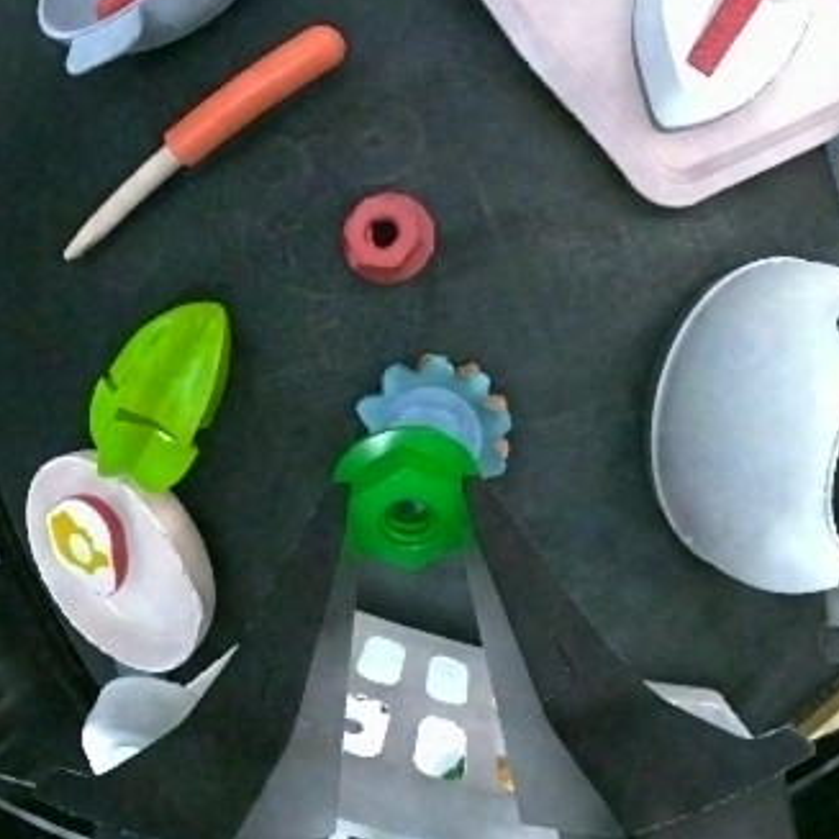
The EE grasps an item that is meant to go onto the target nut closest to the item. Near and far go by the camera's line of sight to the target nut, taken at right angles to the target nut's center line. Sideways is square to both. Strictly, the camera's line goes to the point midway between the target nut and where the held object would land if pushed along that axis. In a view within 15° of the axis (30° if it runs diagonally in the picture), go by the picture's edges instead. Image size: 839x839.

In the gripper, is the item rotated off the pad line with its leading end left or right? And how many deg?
0°

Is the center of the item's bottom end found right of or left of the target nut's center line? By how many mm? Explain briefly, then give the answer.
Leading end at [407, 490], target nut at [426, 446]
Gap along the axis ≈ 37.1 mm
Pushed straight on, it lands at [426, 448]
Its miss has a component of 1.4 px right
Scale that way ≈ 3.3 px/mm
Offset = 1.4 / 3.3 = 0.4 mm
So: right, 0.4 mm

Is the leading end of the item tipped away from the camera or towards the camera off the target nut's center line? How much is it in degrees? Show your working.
Leading end at [407, 490]
10 mm back along its center line: [408, 518]
If it were straight, that would be at [399, 507]
The difference has a component of 7.1 px away from the camera
At about 4.31 px/mm, that's 7.1 / 4.31 = 1.6 mm
Its rear end leans asin(1.6 / 10) = 9° that way, so its leading end points towards the camera
So: towards, 9°

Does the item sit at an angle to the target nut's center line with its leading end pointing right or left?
left

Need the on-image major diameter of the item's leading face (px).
148 px

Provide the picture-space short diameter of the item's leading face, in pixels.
120 px

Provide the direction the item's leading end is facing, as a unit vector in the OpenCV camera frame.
[-0.03, -0.44, 0.90]

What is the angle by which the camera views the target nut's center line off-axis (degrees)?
17°

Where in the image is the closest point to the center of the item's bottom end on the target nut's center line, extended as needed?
[406, 488]
